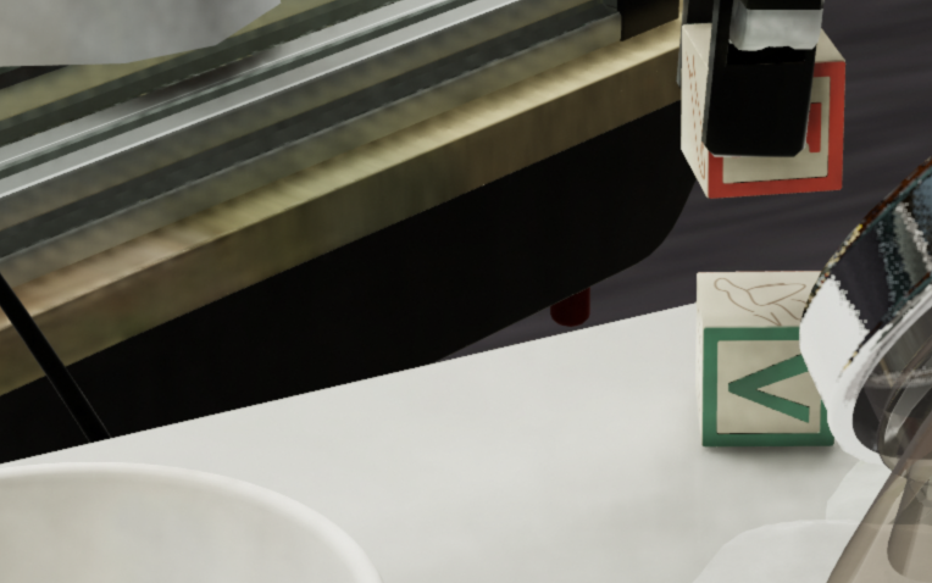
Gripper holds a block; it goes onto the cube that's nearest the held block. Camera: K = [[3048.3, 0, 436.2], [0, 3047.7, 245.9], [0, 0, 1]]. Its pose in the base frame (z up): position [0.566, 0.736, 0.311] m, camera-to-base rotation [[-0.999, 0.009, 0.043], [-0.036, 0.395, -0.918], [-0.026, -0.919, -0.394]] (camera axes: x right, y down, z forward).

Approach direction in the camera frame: [0.03, 0.92, 0.39]
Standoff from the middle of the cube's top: 31.4 mm
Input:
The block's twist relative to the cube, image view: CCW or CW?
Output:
CCW
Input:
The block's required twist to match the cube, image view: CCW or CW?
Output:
CW
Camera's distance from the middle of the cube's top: 68.5 cm
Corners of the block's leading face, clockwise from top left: [680, 149], [810, 141], [842, 190], [707, 199]
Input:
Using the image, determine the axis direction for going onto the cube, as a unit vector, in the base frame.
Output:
[0.00, 0.00, -1.00]
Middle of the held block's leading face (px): [760, 169]
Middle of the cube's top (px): [765, 298]
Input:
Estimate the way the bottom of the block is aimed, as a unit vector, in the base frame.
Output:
[0.00, 0.01, -1.00]
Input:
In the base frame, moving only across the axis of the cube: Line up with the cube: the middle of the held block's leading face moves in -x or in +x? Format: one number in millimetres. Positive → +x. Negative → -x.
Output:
-1.9
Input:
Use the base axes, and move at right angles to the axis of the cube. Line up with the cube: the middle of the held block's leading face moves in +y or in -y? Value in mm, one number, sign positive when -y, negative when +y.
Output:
1.3
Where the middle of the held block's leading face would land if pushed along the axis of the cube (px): [757, 300]
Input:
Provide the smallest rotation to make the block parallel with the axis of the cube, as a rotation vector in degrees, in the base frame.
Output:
[-1, 0, 0]
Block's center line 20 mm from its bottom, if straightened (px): [761, 84]
